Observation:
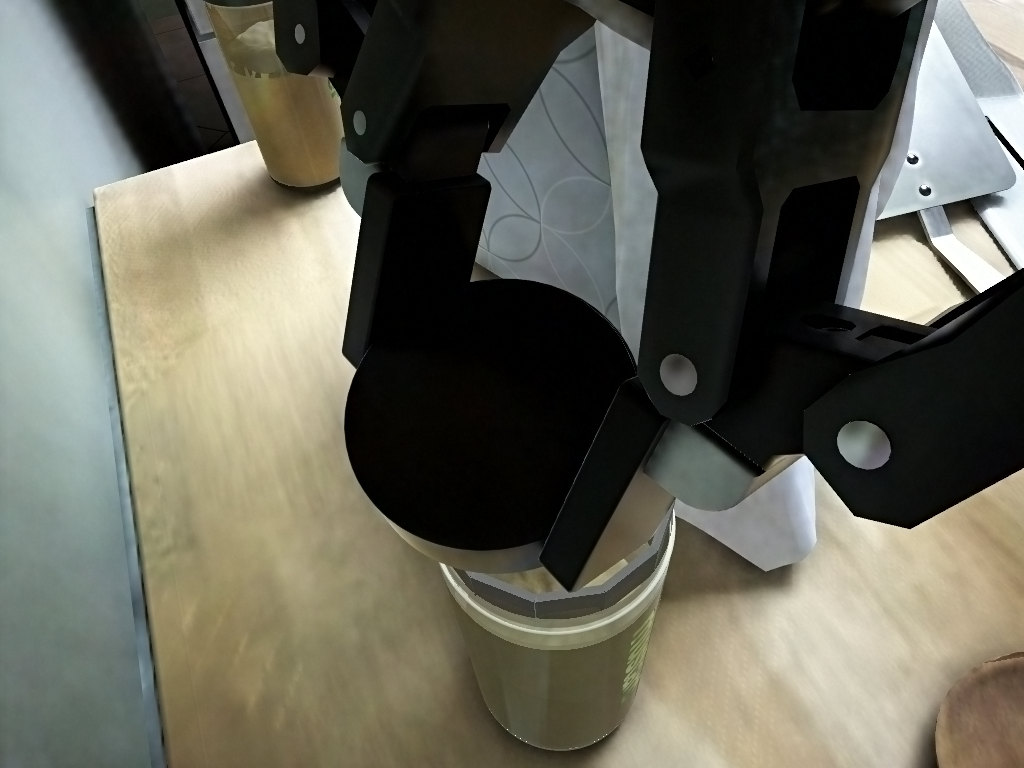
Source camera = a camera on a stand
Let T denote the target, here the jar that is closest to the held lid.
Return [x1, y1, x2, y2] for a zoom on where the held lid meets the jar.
[270, 180, 810, 720]
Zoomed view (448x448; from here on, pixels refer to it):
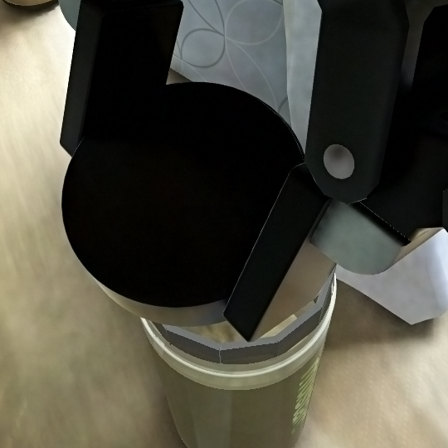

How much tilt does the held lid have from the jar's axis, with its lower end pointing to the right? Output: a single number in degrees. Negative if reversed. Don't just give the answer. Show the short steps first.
Lower end at [192, 210]
10 mm back along its center line: [183, 189]
If it were straight, that would be at [188, 182]
The difference has a component of 4.9 px to the left
At about 4.94 px/mm, that's 4.9 / 4.94 = 1.0 mm
Its top leans asin(1.0 / 10) = 6° that way, so its lower end points to the right
Final answer: 6

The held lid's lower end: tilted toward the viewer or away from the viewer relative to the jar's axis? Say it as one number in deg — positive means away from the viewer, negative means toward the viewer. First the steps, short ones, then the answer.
Lower end at [192, 210]
10 mm back along its center line: [183, 189]
If it were straight, that would be at [188, 182]
The difference has a component of 5.9 px toward the viewer
At about 3.98 px/mm, that's 5.9 / 3.98 = 1.5 mm
Its top leans asin(1.5 / 10) = 9° that way, so its lower end points away from the viewer
Final answer: 9

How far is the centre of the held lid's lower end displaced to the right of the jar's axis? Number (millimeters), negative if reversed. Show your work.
Lower end at [192, 210], jar at [232, 250]
Gap along the axis ≈ 6.3 mm
Pushed straight on, it lands at [194, 225]
Its miss has a component of 35.2 px to the left
Scale that way ≈ 4.53 px/mm
Offset = 35.2 / 4.53 = 7.8 mm
Final answer: -7.8

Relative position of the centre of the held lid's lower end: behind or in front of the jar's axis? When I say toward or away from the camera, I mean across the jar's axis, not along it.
behind

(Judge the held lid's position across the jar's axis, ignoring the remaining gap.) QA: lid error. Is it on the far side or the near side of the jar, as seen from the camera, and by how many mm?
Far side, 7.3 mm
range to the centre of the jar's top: 13.1 cm
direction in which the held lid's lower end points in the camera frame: [0.15, 0.47, 0.87]
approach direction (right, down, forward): [0.07, 0.61, 0.79]
